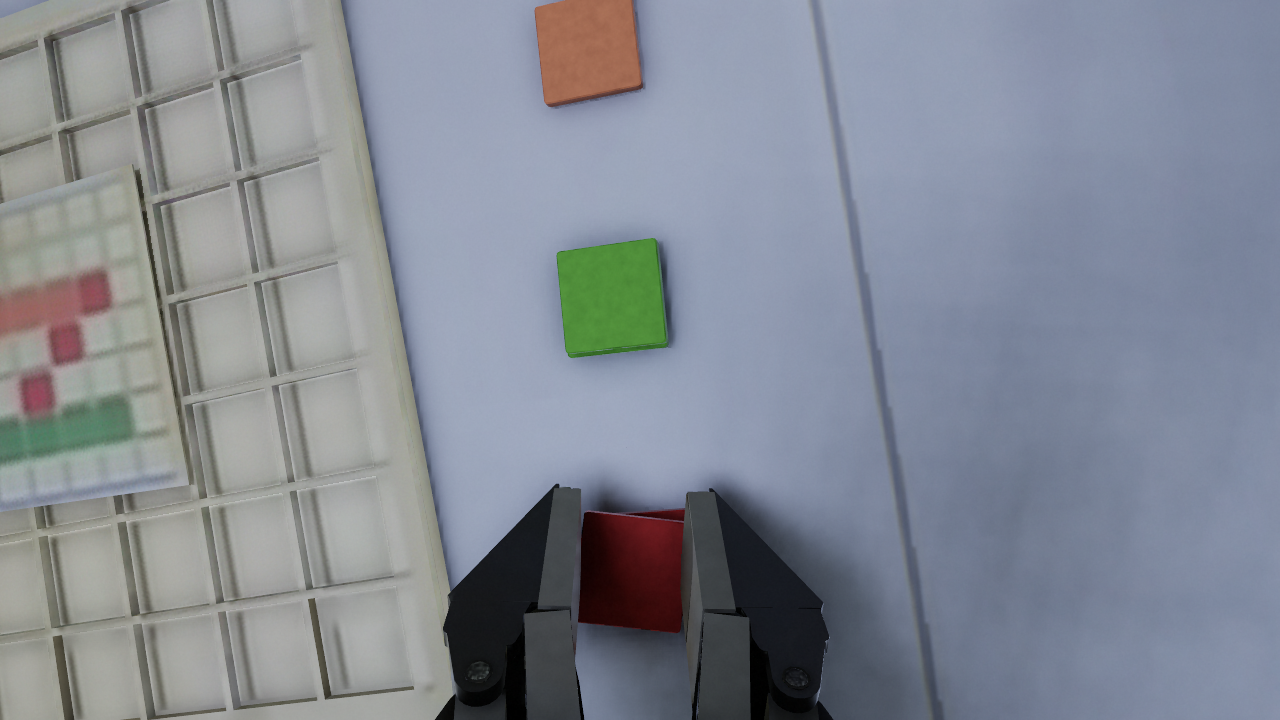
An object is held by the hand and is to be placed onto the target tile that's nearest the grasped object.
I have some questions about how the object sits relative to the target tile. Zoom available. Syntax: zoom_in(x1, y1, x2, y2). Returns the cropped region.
zoom_in(550, 490, 740, 680)
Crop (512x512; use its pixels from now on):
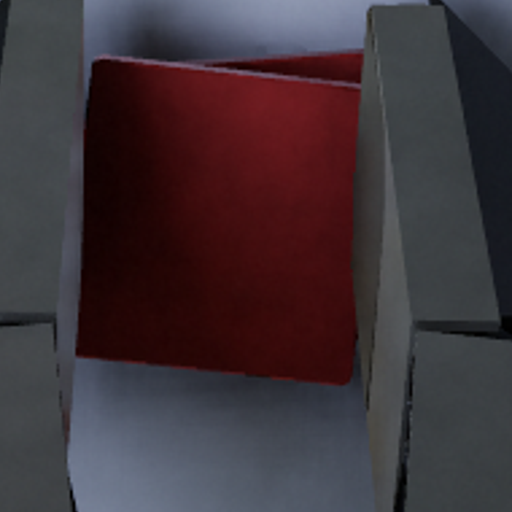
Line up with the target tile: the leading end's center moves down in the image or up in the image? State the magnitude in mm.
0 mm
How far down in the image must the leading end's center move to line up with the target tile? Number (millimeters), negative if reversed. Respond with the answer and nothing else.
0
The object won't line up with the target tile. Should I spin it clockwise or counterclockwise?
Spin it 13° counterclockwise.
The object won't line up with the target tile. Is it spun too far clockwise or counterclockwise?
It's spun 13° too far clockwise.
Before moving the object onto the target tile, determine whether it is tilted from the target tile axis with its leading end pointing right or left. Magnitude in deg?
15° left
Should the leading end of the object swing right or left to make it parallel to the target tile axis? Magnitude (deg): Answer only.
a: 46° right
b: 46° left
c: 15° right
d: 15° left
c
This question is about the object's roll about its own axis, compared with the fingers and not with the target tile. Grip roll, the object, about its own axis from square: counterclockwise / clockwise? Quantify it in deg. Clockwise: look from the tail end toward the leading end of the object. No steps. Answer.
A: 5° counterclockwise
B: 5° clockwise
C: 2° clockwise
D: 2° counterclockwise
B
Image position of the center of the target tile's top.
(244, 203)
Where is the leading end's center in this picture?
(220, 215)
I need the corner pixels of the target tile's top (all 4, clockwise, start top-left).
(93, 71), (368, 51), (399, 341), (122, 352)
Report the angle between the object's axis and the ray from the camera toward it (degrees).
13
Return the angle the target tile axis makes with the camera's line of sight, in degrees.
19
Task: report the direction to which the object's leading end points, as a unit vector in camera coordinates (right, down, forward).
[-0.04, 0.05, 1.00]
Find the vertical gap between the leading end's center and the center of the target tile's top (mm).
6
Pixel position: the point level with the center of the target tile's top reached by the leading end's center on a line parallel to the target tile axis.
(236, 198)
